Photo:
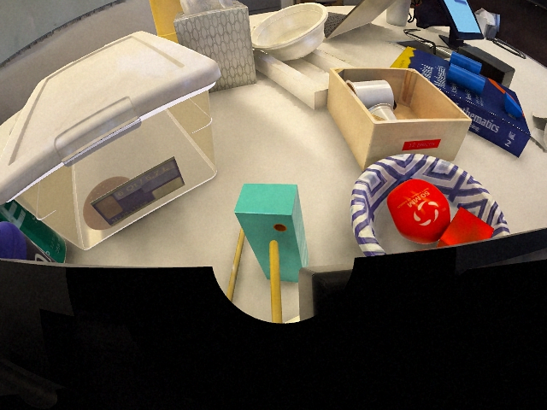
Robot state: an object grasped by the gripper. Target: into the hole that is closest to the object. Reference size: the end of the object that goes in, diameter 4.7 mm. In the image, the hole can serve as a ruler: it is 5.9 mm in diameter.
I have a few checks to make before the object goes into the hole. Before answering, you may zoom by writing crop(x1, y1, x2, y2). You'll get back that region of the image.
crop(220, 190, 320, 290)
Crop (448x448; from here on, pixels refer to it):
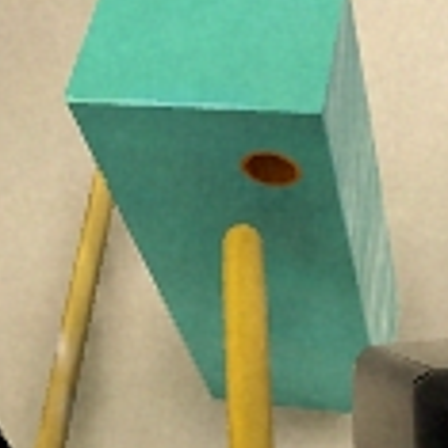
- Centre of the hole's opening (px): (270, 169)
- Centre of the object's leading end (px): (242, 232)
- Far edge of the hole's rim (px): (267, 182)
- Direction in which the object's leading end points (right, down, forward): [-0.03, -0.78, 0.62]
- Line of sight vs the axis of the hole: 57°
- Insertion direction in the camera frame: [0.19, -0.77, 0.60]
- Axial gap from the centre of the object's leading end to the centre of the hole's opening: 7 mm
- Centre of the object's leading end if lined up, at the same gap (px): (260, 216)
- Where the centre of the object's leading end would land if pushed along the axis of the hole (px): (252, 186)
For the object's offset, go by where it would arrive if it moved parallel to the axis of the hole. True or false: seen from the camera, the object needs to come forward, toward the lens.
True
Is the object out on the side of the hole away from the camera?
Yes
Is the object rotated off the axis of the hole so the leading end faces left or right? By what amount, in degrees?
13° left
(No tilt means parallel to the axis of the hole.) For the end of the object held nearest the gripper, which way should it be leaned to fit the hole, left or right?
left
